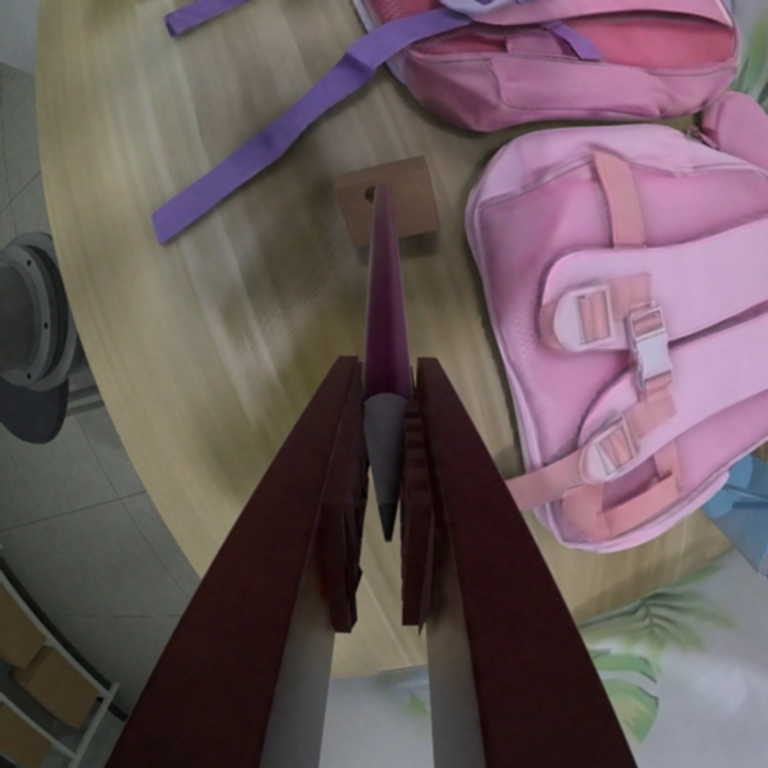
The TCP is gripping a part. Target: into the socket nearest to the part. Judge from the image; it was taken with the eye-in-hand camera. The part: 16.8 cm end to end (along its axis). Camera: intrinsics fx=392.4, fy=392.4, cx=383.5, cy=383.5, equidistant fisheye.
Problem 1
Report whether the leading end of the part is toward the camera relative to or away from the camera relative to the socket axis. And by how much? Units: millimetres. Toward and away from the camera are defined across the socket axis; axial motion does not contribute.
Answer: toward, 7.6 mm
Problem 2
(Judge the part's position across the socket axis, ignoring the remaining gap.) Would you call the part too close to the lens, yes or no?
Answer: Yes
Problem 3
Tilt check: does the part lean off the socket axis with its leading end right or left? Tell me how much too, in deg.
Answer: right, 1°
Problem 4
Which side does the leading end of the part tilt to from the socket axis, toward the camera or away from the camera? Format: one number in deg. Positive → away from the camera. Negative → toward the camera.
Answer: 9
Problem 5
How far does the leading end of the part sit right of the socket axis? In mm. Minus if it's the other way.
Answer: 4.4
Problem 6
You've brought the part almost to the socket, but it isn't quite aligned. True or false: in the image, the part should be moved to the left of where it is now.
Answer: True
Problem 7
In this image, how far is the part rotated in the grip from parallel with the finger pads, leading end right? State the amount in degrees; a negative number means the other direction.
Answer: -2
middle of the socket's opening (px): [374, 194]
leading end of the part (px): [383, 190]
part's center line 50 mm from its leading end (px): [383, 219]
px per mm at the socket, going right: 2.0
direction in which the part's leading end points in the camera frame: [-0.01, -0.65, 0.76]
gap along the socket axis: 13.7 mm
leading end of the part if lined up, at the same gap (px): [374, 204]
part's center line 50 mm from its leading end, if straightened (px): [385, 238]
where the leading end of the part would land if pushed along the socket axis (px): [382, 181]
